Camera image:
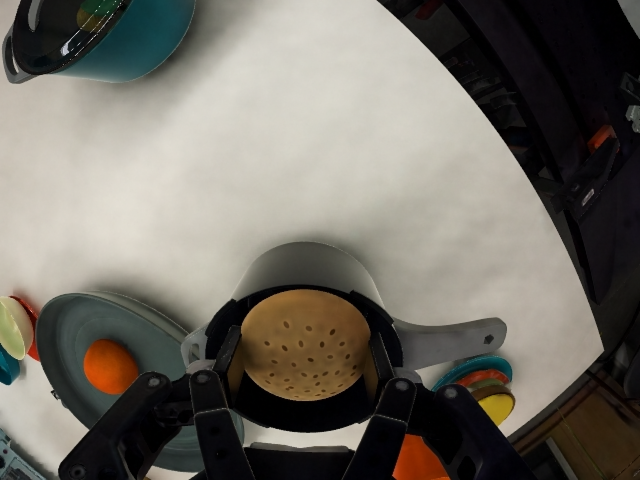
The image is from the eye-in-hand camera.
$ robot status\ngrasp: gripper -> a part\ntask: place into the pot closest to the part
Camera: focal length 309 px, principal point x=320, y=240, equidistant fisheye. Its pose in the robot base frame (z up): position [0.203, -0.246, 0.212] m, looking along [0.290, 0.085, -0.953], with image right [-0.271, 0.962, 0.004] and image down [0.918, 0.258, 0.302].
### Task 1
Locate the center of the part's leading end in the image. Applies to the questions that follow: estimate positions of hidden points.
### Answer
x=304, y=344

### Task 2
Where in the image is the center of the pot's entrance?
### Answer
x=303, y=373

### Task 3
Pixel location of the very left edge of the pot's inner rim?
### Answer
x=208, y=363

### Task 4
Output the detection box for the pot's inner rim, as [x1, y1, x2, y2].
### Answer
[208, 287, 400, 430]

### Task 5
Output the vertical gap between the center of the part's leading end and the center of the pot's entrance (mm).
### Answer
4.3

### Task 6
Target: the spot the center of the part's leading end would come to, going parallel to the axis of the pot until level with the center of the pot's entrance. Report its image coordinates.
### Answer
x=305, y=339

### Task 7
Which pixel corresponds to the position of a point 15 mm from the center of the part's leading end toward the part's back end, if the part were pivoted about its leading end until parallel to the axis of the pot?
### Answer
x=303, y=363

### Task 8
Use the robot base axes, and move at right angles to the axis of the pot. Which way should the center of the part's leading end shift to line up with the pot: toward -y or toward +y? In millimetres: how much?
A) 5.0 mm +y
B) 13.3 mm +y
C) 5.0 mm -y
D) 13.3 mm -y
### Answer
A

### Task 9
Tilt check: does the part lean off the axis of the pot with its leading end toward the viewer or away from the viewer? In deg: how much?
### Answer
5 deg toward

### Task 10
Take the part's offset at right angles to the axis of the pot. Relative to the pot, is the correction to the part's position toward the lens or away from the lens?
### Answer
Away from the lens

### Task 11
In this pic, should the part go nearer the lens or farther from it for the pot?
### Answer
Farther

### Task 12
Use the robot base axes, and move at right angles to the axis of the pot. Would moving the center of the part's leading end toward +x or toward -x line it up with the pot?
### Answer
+x

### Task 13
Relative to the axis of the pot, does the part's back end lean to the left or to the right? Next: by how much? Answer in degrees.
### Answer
1 deg left

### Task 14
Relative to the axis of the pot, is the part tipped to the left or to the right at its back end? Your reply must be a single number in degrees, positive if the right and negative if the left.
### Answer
-1

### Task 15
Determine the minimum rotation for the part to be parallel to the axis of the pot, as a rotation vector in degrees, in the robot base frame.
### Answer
[0, -5, 0]

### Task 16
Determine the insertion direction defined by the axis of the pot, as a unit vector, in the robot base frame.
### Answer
[0.00, 0.00, -1.00]

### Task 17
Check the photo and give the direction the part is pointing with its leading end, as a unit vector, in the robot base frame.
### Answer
[-0.09, 0.00, -1.00]
